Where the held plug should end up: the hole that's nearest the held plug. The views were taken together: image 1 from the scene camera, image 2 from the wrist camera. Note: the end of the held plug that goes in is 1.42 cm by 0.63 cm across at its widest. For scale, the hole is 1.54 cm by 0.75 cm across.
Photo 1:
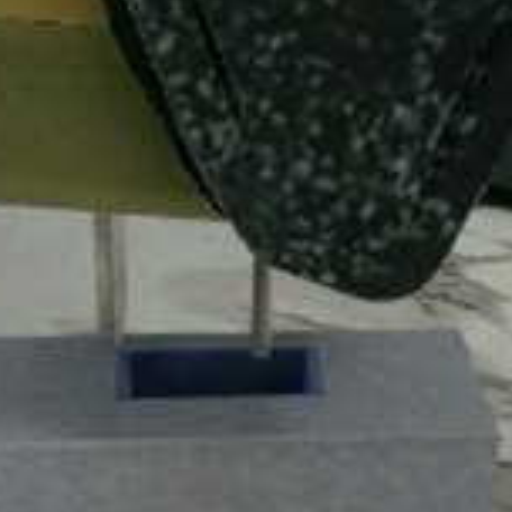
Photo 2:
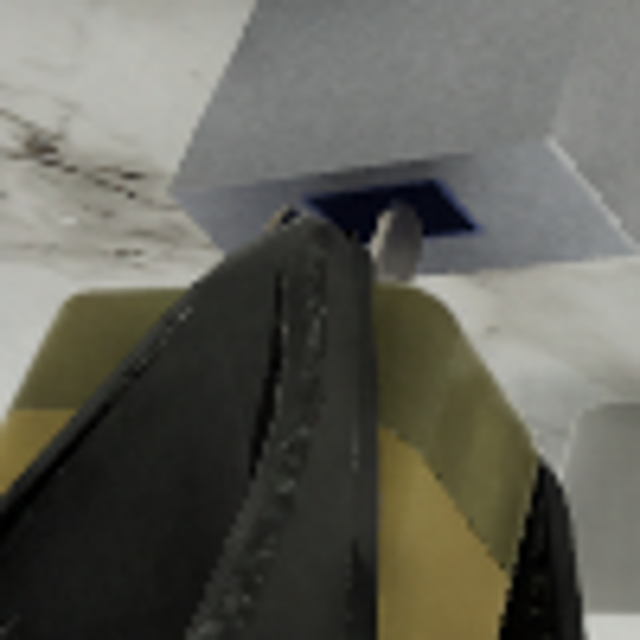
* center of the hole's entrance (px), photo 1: (218, 372)
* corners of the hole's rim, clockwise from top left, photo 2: (309, 198), (434, 181), (476, 230), (350, 244)
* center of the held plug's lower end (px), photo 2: (352, 215)
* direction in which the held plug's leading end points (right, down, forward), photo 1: [-0.07, 0.85, 0.53]
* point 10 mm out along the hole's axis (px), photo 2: (358, 303)
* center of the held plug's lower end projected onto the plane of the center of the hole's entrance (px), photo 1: (188, 359)
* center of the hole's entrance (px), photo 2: (391, 214)
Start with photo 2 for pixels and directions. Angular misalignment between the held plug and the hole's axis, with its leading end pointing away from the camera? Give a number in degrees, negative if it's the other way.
+2
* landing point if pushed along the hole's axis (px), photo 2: (357, 202)
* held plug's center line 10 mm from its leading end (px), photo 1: (187, 236)
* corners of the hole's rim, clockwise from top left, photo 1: (129, 352), (305, 348), (312, 393), (125, 398)
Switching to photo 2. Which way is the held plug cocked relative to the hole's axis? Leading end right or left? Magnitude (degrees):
left, 1°
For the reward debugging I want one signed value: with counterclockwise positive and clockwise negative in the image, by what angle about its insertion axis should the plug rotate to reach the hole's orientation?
8°
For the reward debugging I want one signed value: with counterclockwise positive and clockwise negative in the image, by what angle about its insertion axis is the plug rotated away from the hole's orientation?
-8°
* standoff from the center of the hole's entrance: 1.6 mm
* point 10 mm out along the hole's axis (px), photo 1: (216, 266)
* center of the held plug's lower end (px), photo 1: (187, 343)
